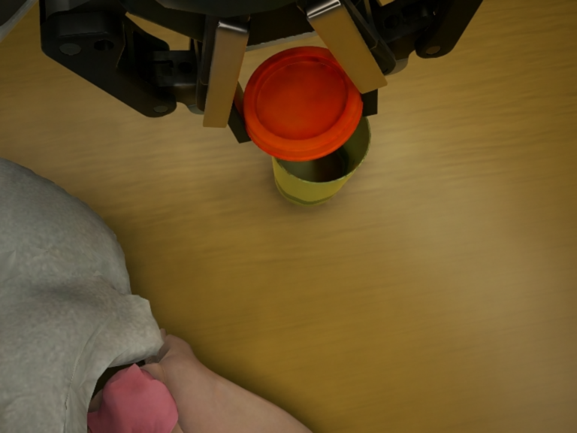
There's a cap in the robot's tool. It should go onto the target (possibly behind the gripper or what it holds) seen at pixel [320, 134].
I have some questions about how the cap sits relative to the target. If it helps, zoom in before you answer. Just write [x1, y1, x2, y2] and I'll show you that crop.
[190, 0, 460, 270]
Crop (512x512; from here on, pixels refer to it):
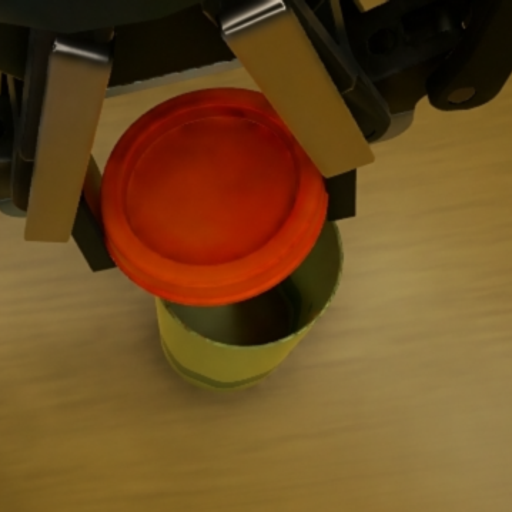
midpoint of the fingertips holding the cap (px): [217, 210]
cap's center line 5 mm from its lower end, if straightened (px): [214, 189]
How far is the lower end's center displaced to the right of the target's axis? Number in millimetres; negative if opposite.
-8
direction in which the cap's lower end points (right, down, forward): [0.14, 0.35, 0.93]
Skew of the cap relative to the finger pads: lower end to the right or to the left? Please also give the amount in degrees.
left, 1°
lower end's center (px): [214, 200]
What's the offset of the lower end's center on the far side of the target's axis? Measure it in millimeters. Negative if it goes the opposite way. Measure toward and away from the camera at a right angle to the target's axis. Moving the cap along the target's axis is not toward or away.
8
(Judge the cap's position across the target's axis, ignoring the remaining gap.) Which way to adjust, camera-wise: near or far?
Near.
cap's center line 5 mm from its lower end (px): [212, 187]
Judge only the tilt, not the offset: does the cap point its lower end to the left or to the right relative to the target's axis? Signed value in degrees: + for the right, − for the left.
7
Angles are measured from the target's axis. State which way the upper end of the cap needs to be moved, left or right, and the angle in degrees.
Right, 7 degrees
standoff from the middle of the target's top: 12 mm
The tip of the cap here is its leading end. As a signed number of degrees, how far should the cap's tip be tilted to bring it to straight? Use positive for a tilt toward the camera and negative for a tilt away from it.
-4°
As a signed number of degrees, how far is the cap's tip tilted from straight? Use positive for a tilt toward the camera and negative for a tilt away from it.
+4°
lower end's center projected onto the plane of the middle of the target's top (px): [214, 223]
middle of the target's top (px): [247, 256]
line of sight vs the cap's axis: 32°
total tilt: 8°
